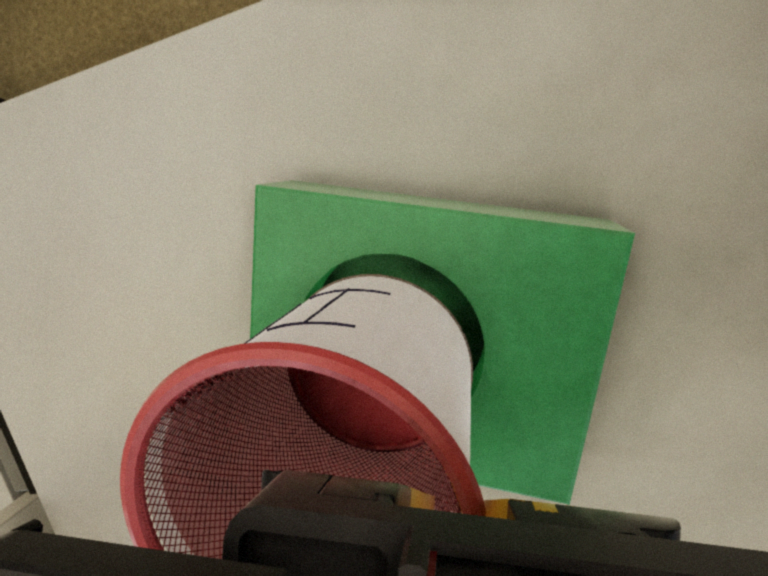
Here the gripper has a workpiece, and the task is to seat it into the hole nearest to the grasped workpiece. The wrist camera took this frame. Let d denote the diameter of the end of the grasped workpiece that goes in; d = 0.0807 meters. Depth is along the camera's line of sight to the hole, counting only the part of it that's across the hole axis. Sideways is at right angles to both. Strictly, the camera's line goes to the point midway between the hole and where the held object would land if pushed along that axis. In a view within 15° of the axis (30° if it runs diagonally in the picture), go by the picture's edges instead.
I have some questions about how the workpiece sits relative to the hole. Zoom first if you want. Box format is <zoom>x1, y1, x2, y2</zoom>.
<zoom>210, 140, 570, 500</zoom>
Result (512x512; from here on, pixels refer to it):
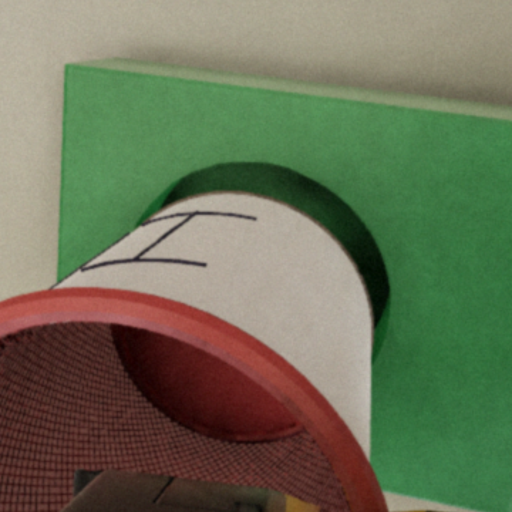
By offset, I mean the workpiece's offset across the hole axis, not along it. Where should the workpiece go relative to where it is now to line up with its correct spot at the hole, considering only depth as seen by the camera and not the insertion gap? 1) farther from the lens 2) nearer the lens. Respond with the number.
2
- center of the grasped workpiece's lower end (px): (236, 321)
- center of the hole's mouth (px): (250, 297)
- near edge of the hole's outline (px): (313, 177)
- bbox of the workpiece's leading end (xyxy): [109, 189, 373, 440]
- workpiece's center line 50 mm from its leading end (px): (191, 407)
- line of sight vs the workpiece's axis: 26°
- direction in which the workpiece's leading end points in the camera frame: [0.20, -0.25, 0.95]
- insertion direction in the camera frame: [0.19, -0.25, 0.95]
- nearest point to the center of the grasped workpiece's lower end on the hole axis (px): (243, 310)
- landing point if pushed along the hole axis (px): (243, 307)
